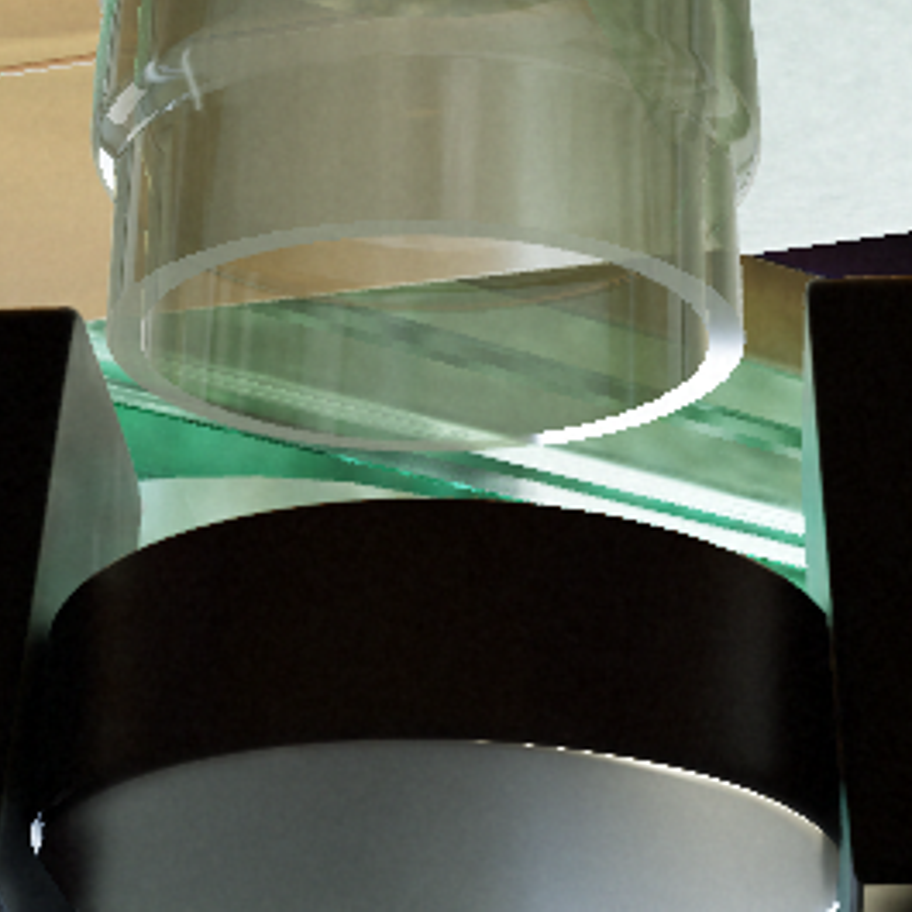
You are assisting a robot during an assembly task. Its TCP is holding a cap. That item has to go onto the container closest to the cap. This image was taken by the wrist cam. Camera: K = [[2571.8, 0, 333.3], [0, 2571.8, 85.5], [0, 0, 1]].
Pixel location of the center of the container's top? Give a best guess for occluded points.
[423, 348]
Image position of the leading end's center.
[443, 666]
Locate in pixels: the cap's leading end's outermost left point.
[50, 657]
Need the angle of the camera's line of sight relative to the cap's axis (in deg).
68 deg
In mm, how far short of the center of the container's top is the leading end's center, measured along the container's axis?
20 mm
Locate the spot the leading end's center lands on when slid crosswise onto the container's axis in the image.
[420, 680]
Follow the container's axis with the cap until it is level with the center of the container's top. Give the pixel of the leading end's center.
[444, 328]
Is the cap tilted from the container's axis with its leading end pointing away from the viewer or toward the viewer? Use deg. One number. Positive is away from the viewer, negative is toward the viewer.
8
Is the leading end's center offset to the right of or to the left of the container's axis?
right
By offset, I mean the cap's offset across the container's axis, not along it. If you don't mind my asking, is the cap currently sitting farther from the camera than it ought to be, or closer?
closer
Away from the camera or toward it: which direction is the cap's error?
Toward the camera.
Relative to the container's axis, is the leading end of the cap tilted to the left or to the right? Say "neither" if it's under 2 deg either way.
neither
